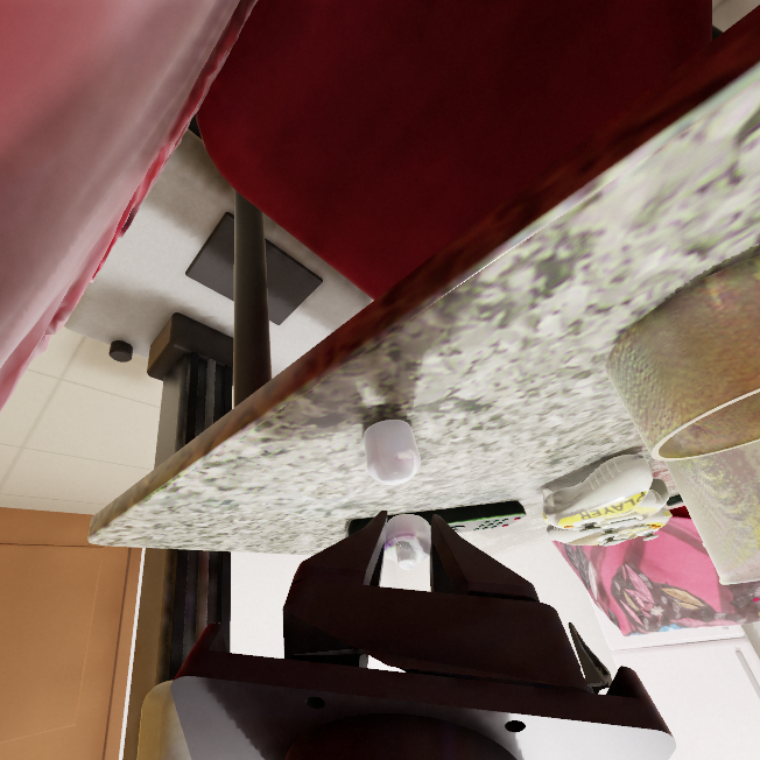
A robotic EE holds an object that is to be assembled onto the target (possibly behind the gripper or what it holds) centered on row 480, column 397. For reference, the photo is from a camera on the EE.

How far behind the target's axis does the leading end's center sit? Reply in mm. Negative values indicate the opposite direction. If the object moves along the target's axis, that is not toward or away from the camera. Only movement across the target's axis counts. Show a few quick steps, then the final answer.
Leading end at (408, 529), target at (397, 480)
Gap along the axis ≈ 28.0 mm
Pushed straight on, it lands at (397, 476)
Its miss has a component of 3.4 px toward the viewer
Scale that way ≈ 0.66 px/mm
Offset = 3.4 / 0.66 = 5.2 mm
Answer: -5.2
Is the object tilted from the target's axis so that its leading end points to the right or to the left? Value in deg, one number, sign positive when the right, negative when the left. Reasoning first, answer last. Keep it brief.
Leading end at (408, 529)
20 mm back along its center line: (407, 563)
If it were straight, that would be at (416, 570)
The difference has a component of 7.8 px to the left
At about 2.18 px/mm, that's 7.8 / 2.18 = 3.6 mm
Its tail end leans asin(3.6 / 20) = 10° that way, so its leading end points to the right
Answer: +10
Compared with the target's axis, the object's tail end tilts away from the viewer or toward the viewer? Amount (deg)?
Toward, 29°
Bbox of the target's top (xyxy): [381, 473, 412, 486]
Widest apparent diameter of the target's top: 31 px
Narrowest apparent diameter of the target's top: 11 px
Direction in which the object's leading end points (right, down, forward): [0.08, -0.60, 0.80]
